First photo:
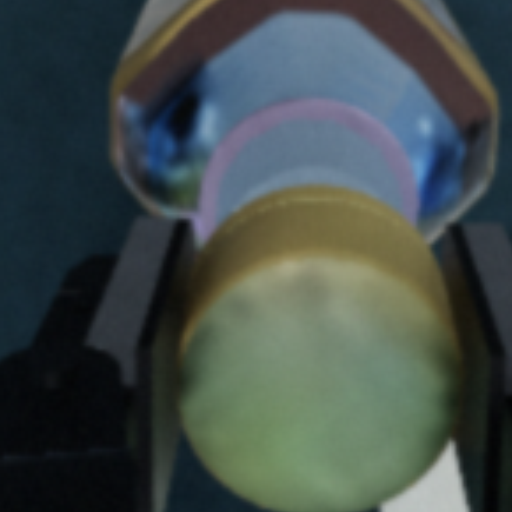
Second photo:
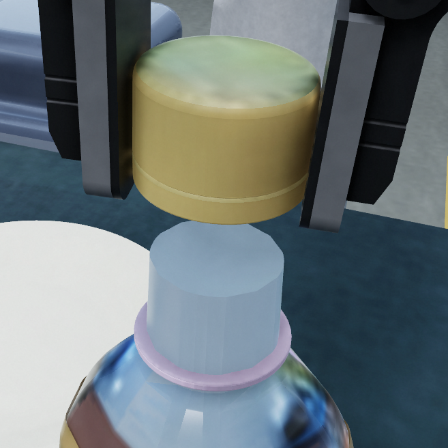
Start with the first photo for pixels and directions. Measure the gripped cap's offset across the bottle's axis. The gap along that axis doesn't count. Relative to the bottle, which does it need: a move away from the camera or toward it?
away
